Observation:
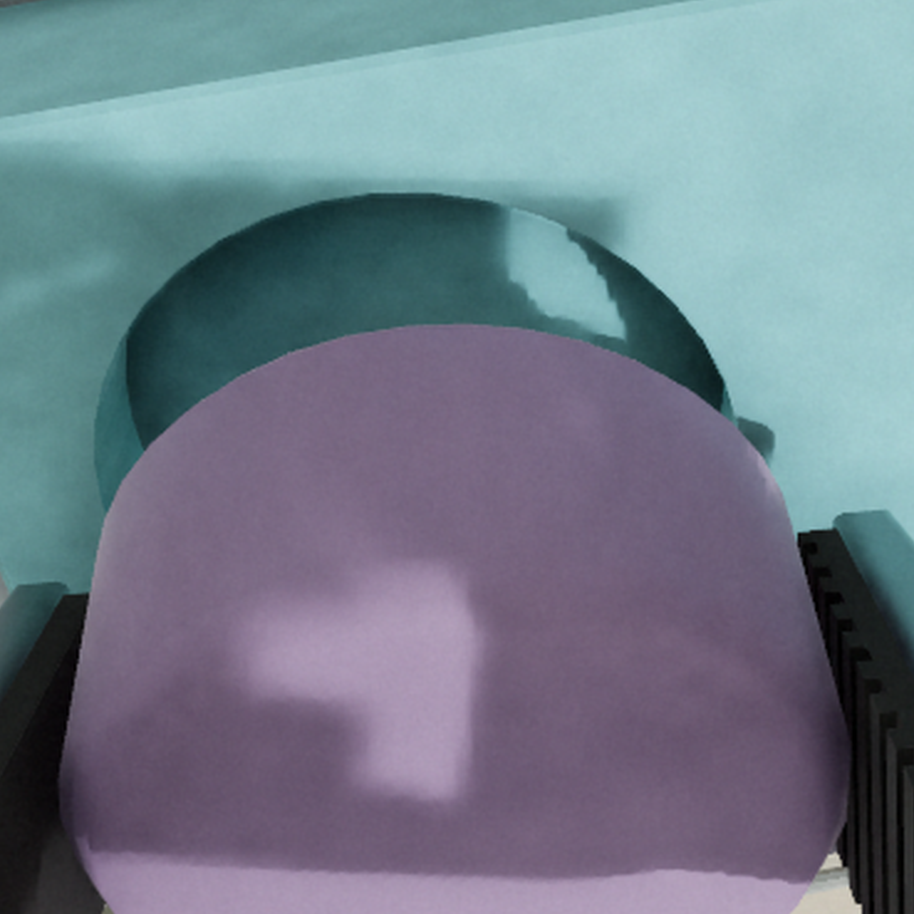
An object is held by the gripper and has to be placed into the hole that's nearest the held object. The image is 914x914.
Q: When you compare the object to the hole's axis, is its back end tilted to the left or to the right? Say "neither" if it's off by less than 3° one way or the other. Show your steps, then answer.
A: Leading end at (443, 582)
20 mm back along its center line: (452, 787)
If it were straight, that would be at (432, 763)
The difference has a component of 22.7 px to the right
At about 13.9 px/mm, that's 22.7 / 13.9 = 1.6 mm
Its back end leans asin(1.6 / 20) = 5° that way, so its leading end points to the left
So: Right
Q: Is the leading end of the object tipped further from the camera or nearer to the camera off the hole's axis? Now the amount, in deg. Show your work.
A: Leading end at (443, 582)
20 mm back along its center line: (452, 787)
If it were straight, that would be at (432, 763)
The difference has a component of 25.4 px further from the camera
At about 9.66 px/mm, that's 25.4 / 9.66 = 2.6 mm
Its back end leans asin(2.6 / 20) = 7° that way, so its leading end points nearer to the camera
So: 7° nearer
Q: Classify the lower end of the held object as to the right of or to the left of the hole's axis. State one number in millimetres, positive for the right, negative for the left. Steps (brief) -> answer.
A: Leading end at (443, 582), hole at (412, 485)
Gap along the axis ≈ 12.9 mm
Pushed straight in, it lands at (449, 488)
Its miss has a component of 36.5 px to the right
Scale that way ≈ 11.32 px/mm
Offset = 36.5 / 11.32 = 3.2 mm
So: 3.2
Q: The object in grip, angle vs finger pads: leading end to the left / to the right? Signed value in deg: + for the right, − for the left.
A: -1
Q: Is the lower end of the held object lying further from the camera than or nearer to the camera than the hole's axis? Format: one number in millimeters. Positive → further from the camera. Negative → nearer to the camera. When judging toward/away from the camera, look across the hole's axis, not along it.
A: 0.1
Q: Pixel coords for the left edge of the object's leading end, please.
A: (102, 576)
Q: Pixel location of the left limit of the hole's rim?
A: (94, 460)
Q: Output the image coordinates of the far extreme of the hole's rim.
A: (397, 715)
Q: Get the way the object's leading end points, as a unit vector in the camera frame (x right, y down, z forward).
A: [0.00, -0.68, 0.73]
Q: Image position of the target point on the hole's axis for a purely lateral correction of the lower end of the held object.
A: (404, 578)
